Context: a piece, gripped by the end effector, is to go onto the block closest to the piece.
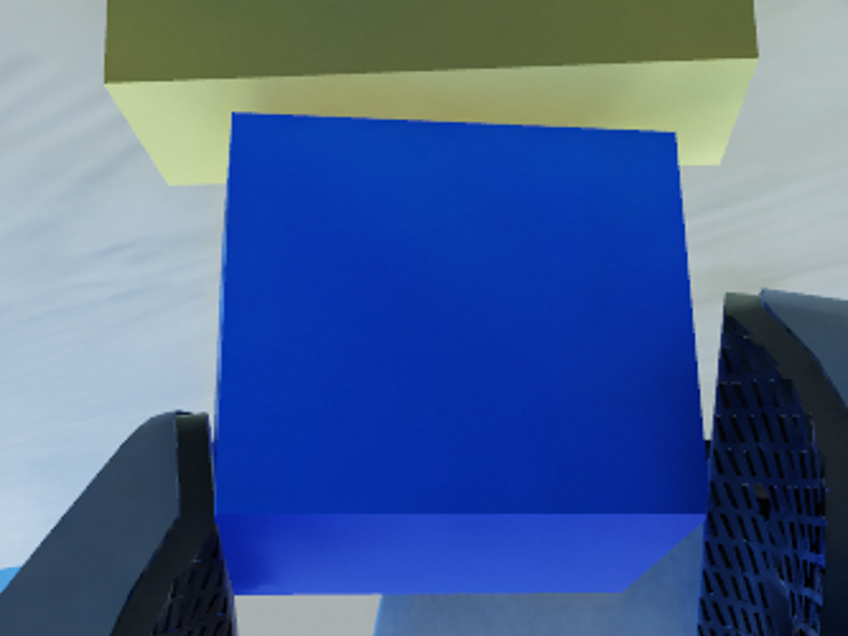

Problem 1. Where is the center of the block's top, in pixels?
(437, 127)
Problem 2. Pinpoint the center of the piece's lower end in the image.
(434, 192)
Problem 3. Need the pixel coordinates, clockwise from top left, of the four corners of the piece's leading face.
(220, 111), (676, 131), (608, 257), (221, 245)
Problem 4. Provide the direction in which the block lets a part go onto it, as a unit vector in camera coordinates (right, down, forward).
[-0.03, -0.95, 0.30]
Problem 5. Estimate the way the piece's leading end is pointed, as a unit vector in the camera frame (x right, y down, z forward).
[-0.03, -0.91, 0.42]
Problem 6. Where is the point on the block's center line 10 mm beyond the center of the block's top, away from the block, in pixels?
(440, 237)
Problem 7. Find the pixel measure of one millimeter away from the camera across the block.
4.3
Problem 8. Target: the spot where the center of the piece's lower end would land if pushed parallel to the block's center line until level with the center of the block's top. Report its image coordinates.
(432, 138)
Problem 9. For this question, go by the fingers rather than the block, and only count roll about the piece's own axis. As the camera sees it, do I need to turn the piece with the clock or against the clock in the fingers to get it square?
against
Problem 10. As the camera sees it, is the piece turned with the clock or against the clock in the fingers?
with
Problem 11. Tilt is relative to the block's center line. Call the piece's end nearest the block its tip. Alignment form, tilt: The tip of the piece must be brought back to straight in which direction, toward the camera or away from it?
The tip must be brought back 7° toward the camera.
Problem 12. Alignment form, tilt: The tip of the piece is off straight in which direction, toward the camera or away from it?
The tip is off straight by 7° away from the camera.
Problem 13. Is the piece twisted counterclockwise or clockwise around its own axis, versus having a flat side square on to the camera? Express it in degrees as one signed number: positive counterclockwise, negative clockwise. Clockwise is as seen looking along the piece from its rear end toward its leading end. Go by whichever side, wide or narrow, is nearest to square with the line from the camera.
-7
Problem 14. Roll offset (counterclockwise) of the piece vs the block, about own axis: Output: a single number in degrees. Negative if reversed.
-10
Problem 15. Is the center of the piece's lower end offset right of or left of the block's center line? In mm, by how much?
0 mm
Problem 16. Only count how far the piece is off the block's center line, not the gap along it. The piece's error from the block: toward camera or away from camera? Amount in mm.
Away from camera, 3 mm.
